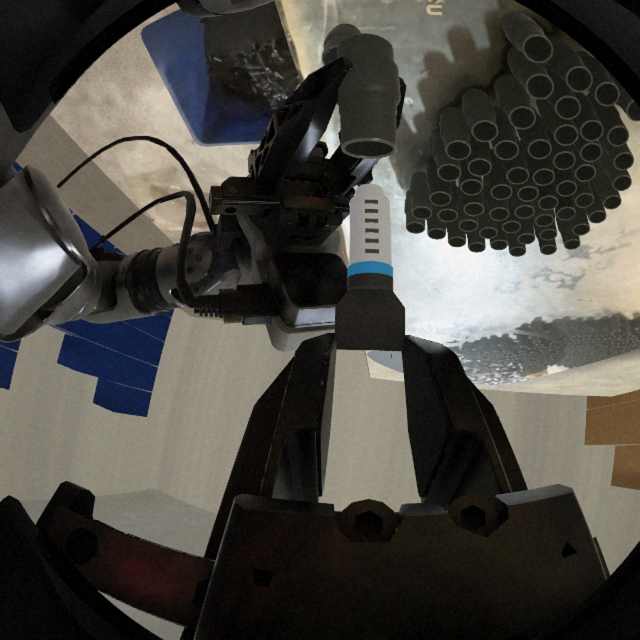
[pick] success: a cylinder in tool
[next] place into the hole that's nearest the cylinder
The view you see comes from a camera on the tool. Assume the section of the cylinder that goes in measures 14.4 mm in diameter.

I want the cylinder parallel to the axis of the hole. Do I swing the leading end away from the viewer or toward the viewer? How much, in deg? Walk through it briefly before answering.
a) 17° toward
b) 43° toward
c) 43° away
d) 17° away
If it were straight, the cylinder would be seen about 77° from end-on
It's seen about 60° from end-on
Its back end leans 77 - 60 = 17° toward the viewer, so its leading end points away from the viewer
=> a
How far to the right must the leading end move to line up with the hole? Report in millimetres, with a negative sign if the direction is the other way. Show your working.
Leading end at (369, 190), hole at (368, 150)
Gap along the axis ≈ 15.9 mm
Pushed straight in, it lands at (368, 150)
Its miss has a component of 0.0 px to the right
Scale that way ≈ 2.67 px/mm
Offset = 0.0 / 2.67 = 0.0 mm
=> 0.0
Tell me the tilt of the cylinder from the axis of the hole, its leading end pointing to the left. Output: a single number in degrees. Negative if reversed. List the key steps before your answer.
Leading end at (369, 190)
50 mm back along its center line: (369, 326)
If it were straight, that would be at (368, 323)
The difference has a component of 1.8 px to the right
At about 2.82 px/mm, that's 1.8 / 2.82 = 0.6 mm
Its back end leans asin(0.6 / 50) = 1° that way, so its leading end points to the left
=> +1
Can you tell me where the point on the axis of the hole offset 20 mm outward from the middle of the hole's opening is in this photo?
(369, 200)
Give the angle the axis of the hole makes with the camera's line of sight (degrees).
70°
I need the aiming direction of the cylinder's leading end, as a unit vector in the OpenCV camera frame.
[0.04, -0.99, 0.11]
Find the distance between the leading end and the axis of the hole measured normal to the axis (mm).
0.6 mm
